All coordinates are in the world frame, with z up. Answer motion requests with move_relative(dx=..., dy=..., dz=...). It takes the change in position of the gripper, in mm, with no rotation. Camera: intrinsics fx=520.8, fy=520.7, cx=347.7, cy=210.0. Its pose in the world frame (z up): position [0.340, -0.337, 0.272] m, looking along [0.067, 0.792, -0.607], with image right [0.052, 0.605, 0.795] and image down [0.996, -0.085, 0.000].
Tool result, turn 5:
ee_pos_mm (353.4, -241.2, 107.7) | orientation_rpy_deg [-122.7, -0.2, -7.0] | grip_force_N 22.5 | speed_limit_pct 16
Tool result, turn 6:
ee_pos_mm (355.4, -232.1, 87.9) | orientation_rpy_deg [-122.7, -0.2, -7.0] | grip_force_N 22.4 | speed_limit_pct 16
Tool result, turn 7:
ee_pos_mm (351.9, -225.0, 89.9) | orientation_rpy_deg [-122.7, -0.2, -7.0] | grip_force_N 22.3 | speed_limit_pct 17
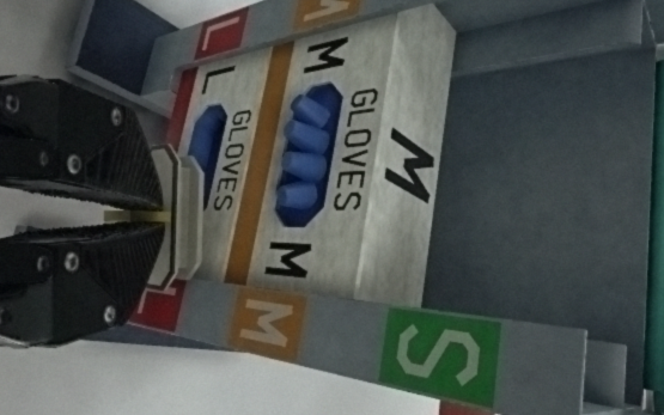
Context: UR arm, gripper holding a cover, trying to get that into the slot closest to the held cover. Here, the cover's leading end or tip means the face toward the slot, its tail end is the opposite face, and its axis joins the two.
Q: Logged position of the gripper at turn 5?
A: (353.4, -241.2, 107.7)
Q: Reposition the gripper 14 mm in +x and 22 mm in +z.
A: move_relative(dx=14.0, dy=0.0, dz=22.0)
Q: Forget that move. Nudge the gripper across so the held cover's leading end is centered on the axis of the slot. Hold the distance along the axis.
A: move_relative(dx=-27.2, dy=9.9, dz=-15.0)
